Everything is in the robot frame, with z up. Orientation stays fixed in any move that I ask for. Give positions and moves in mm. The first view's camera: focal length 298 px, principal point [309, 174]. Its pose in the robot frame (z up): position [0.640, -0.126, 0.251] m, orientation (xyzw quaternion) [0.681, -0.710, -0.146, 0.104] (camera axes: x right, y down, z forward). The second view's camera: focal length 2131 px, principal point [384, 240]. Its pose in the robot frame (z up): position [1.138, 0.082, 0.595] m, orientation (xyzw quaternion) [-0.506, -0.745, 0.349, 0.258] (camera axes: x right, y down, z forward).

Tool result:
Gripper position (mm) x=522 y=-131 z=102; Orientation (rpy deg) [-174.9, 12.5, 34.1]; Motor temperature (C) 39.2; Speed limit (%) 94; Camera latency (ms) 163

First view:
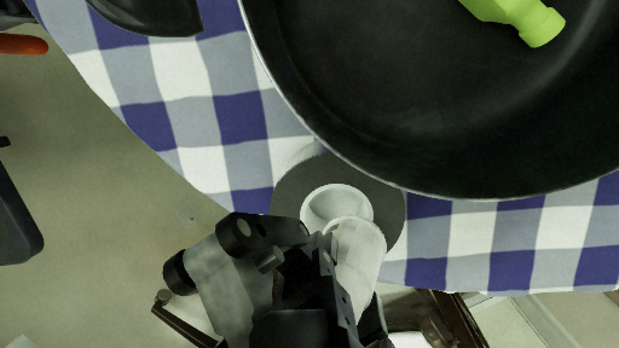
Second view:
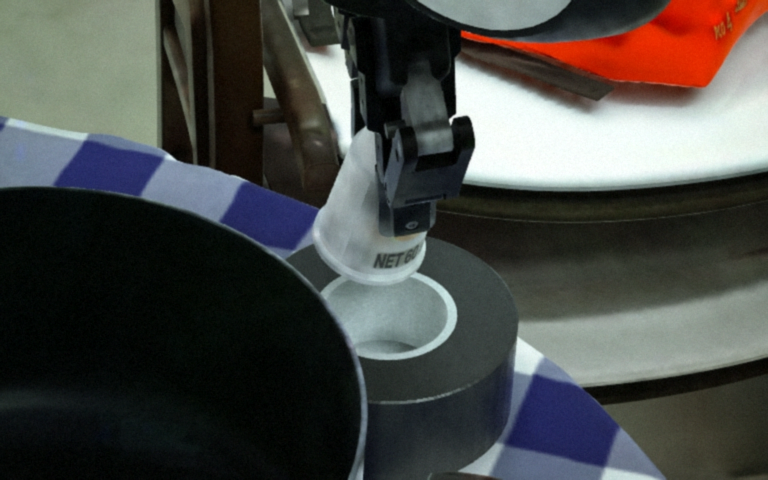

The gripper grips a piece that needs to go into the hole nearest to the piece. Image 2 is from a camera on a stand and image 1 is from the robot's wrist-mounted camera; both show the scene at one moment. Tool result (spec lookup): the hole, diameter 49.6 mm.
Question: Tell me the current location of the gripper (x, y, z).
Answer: x=522 y=-131 z=102

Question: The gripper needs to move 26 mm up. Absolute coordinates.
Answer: x=522 y=-131 z=128
